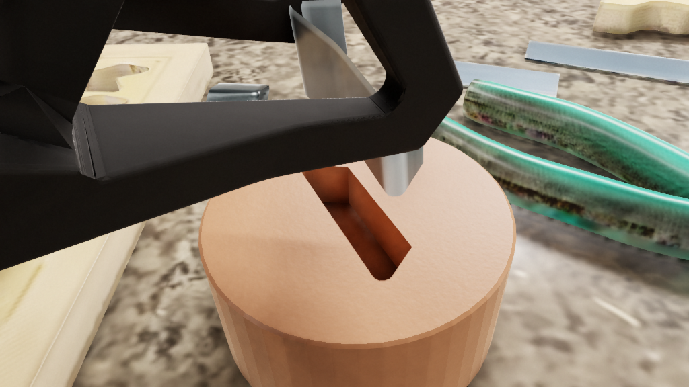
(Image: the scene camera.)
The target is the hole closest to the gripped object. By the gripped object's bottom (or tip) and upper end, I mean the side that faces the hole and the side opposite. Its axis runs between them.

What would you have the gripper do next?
Tilt the gripped object's upper end 4° right and 4° away from the camera, pivoting on its bottom. Move the gripped object 2 mm left and 1 mm towards the camera. Then guide it straight in.
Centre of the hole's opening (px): (355, 211)
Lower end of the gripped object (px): (362, 129)
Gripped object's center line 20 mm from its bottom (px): (354, 53)
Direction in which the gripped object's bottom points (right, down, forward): [0.11, 0.70, 0.70]
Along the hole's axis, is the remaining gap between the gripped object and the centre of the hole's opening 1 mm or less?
No
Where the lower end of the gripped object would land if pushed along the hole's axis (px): (364, 207)
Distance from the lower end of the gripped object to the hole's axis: 3 mm
